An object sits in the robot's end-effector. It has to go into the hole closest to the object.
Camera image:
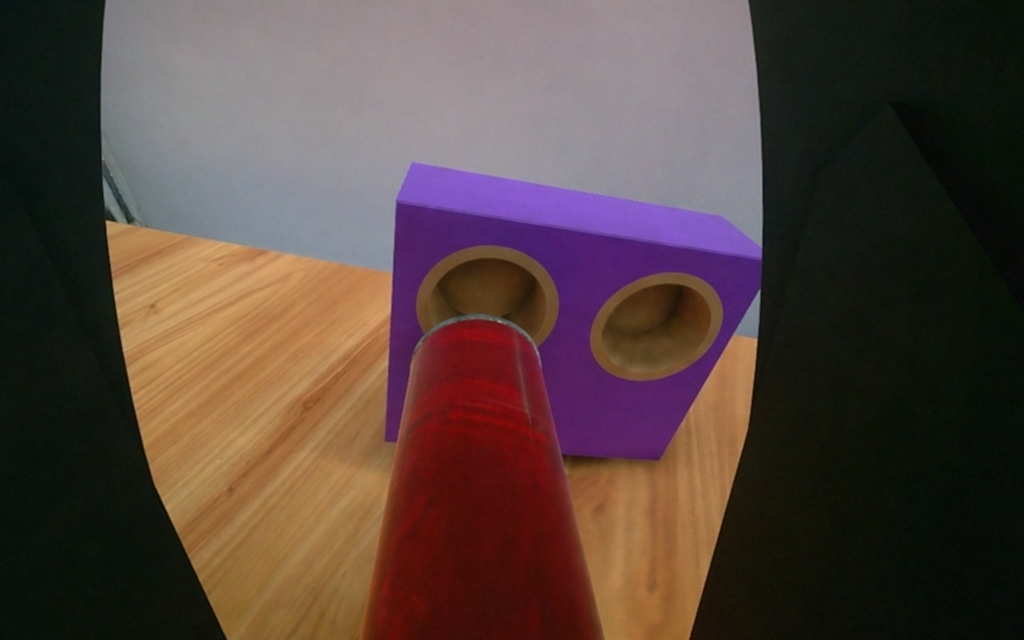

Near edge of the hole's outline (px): (487,257)
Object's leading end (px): (476,369)
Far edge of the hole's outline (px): (489,356)
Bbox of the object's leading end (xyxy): [411, 313, 540, 417]
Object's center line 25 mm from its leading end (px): (477,426)
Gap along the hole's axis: 24.5 mm
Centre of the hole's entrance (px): (488,310)
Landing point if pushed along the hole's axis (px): (476,324)
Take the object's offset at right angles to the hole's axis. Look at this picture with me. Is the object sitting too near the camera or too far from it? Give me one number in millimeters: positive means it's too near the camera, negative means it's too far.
-5.8 mm
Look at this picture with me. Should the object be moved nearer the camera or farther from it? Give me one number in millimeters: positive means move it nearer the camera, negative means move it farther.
+5.8 mm
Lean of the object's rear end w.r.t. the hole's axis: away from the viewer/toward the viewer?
Toward
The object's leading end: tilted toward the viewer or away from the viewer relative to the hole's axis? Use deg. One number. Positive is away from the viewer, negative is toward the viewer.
4
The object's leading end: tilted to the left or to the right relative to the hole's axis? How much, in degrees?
1° left
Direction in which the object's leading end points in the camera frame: [-0.08, -0.50, 0.86]
